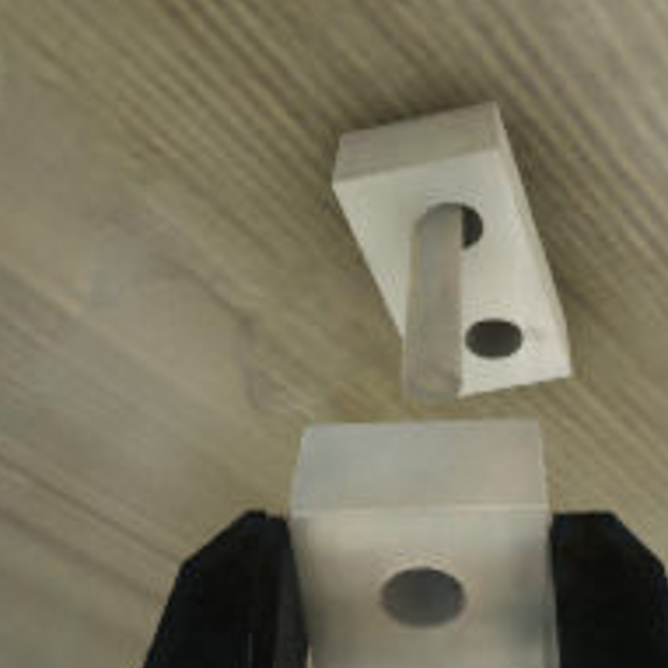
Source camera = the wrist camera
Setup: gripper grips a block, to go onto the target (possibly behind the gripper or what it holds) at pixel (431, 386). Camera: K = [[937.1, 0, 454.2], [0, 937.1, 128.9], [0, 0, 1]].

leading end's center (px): (426, 502)
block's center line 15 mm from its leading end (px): (423, 599)
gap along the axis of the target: 16.2 mm

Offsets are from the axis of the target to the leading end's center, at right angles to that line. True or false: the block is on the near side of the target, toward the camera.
False

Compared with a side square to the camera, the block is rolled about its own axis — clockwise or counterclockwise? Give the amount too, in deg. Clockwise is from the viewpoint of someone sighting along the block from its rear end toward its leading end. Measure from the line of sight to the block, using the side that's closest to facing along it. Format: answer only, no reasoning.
counterclockwise, 4°

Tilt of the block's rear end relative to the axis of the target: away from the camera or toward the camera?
toward

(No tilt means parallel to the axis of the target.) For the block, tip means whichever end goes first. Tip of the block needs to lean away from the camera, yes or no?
No

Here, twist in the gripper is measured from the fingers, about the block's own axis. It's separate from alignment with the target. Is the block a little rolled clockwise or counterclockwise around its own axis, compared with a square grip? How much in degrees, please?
counterclockwise, 1°
